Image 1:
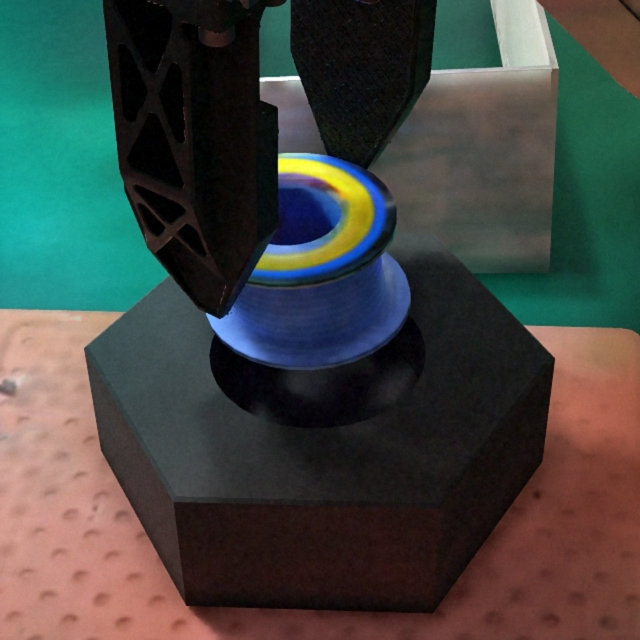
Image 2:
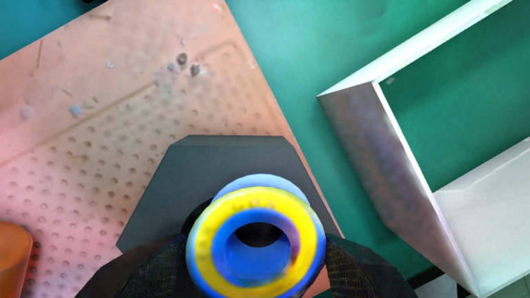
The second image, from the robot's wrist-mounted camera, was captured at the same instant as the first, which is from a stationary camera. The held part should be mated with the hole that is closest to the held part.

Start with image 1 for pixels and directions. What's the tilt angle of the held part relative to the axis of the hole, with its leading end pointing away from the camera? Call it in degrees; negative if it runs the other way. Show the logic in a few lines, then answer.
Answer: If it were straight, the held part would be seen about 51° from end-on
It's seen about 51° from end-on
Its tail end leans 51 - 51 = 0°
So: 0
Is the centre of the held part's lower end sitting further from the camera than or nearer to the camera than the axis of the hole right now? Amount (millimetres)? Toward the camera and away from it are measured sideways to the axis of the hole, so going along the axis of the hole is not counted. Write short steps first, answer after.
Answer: Image 1: leading end at x=307, y=300, hole at x=317, y=350
Image 2: leading end at x=259, y=224, hole at x=233, y=242
Let g be the gap along the axis, d the offset away from image 1's camera, and s the offset to the right in image 1
s ≈ -1.7 mm
In image 1 it looks 10.5 mm out along the axis: 0.75 g + 0.66 d = 10.5
In image 2 it looks -7.6 mm out along the axis: 0.55 g - 0.53 d + 0.64 s = -7.6
Solving: g = 1.7 mm, d = 14.0 mm
So: further, 14.0 mm
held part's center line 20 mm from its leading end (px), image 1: x=303, y=221
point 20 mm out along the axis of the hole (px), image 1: x=315, y=272
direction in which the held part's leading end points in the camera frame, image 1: [0.04, 0.77, 0.64]
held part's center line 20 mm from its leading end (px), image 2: x=262, y=255
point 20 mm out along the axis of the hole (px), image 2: x=229, y=278
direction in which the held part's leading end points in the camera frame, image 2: [-0.07, -0.18, 0.98]
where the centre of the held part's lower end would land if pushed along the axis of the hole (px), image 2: x=259, y=221
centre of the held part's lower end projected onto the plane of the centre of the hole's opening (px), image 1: x=308, y=306
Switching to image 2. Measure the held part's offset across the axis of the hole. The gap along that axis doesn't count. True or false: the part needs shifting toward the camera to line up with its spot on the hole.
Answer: False
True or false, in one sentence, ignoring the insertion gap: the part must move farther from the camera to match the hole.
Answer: True, it must move farther from the camera.
